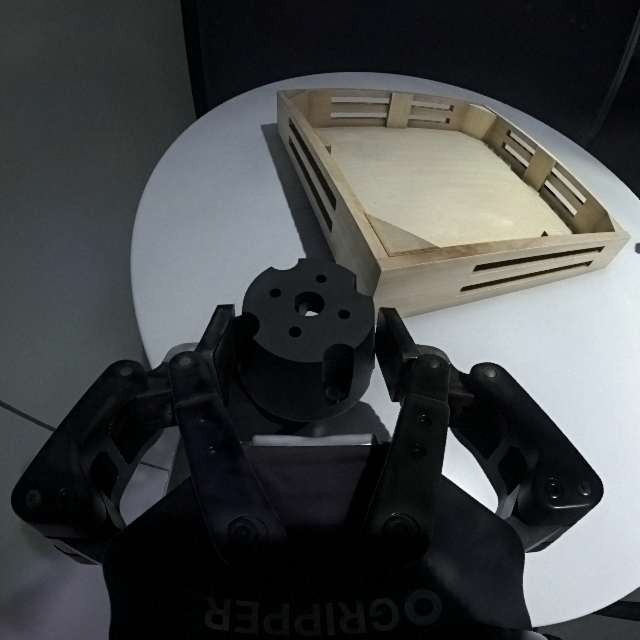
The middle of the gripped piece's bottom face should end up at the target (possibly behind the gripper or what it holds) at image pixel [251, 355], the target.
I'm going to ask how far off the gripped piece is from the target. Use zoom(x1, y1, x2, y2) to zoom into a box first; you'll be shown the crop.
zoom(140, 170, 460, 490)
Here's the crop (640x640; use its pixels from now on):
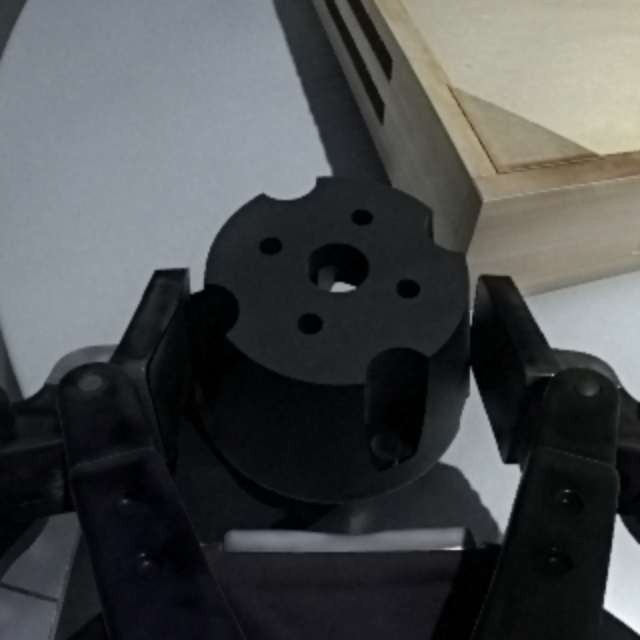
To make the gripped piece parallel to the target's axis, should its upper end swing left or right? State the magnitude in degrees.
1° left
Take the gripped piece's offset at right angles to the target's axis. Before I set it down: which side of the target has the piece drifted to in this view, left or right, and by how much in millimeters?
Right, 25 millimeters
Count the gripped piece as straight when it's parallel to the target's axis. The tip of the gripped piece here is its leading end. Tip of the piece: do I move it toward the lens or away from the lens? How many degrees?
Away from the lens, 4°
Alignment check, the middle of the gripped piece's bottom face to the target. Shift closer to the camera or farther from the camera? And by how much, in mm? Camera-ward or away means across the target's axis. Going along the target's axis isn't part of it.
6 mm farther
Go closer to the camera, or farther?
Farther.
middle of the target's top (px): (222, 370)
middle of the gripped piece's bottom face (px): (332, 371)
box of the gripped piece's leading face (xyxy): [195, 264, 469, 502]
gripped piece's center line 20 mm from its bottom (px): (335, 321)
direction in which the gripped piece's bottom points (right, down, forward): [-0.06, 0.59, 0.81]
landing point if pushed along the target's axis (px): (332, 376)
